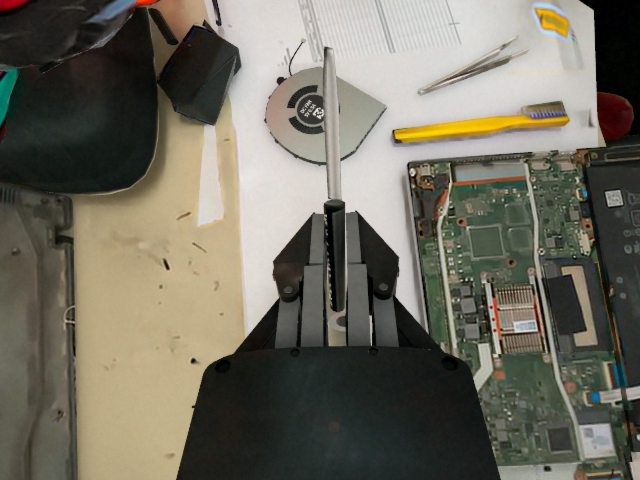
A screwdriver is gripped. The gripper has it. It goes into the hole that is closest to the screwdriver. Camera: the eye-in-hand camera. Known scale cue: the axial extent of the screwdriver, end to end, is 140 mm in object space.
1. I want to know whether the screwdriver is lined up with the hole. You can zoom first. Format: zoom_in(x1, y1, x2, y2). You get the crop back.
zoom_in(270, 230, 390, 350)
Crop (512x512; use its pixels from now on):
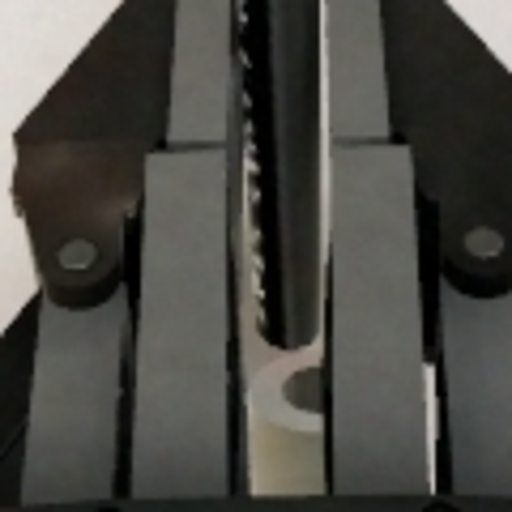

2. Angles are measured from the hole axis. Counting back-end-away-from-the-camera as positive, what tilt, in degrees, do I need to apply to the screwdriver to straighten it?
12 degrees

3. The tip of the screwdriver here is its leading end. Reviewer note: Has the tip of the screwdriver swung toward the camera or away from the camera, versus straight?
The tip has swung 12° away from the camera.

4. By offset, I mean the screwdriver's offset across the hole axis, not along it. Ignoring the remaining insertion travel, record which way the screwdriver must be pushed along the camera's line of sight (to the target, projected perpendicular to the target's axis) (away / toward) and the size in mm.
Away, 2.6 mm

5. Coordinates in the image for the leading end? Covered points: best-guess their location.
(287, 322)

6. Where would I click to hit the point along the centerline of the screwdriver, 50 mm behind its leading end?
(276, 32)

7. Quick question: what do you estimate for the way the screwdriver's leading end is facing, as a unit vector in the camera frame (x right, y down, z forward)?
[0.05, 0.82, 0.58]

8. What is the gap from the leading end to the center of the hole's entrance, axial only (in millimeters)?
13.2 mm

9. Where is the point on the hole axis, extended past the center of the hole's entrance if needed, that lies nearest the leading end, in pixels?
(315, 312)

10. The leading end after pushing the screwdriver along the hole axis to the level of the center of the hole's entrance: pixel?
(290, 400)
